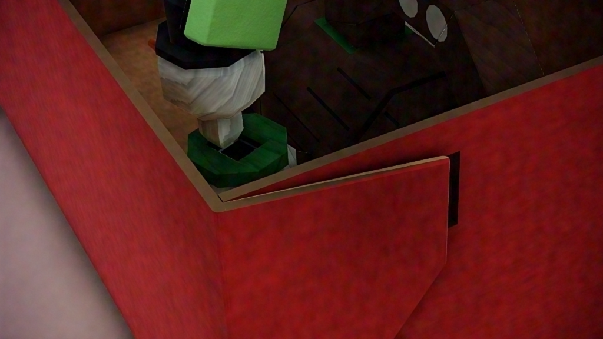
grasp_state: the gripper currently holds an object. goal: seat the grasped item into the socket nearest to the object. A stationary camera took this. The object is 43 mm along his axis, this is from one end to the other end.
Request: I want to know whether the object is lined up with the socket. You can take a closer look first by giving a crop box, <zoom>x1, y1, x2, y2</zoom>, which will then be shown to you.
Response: <zoom>130, 30, 320, 220</zoom>
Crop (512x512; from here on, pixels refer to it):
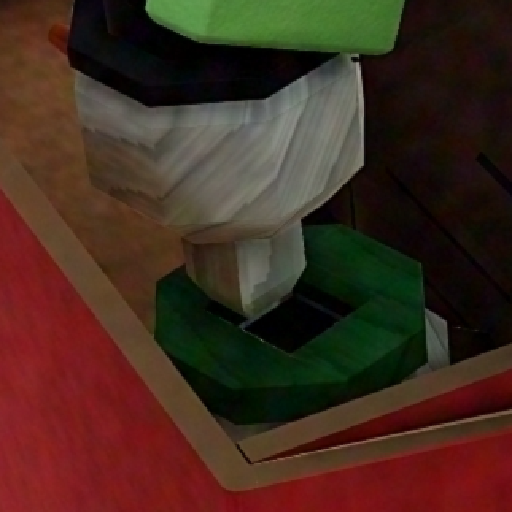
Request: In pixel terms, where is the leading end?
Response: [250, 295]
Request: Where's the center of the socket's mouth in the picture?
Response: [288, 302]
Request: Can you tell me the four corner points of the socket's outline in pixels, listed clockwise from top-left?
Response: [210, 308], [288, 257], [366, 297], [288, 350]
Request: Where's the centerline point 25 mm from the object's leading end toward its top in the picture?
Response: [218, 67]
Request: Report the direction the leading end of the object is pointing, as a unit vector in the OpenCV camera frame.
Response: [0.07, 0.78, 0.62]
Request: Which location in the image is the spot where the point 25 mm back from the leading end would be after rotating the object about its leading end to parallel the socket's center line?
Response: [223, 65]
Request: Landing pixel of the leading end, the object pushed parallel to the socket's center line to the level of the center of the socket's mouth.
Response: [252, 318]
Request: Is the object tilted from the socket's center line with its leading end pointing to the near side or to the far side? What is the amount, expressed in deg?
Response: 0°
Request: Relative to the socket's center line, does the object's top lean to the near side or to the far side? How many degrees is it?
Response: 0°
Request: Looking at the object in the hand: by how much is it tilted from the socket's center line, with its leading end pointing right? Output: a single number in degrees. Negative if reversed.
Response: 1
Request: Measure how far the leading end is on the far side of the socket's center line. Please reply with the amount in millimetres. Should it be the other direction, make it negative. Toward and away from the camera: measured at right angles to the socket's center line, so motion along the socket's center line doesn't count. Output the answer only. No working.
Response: -1.9
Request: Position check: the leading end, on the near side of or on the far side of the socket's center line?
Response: near side
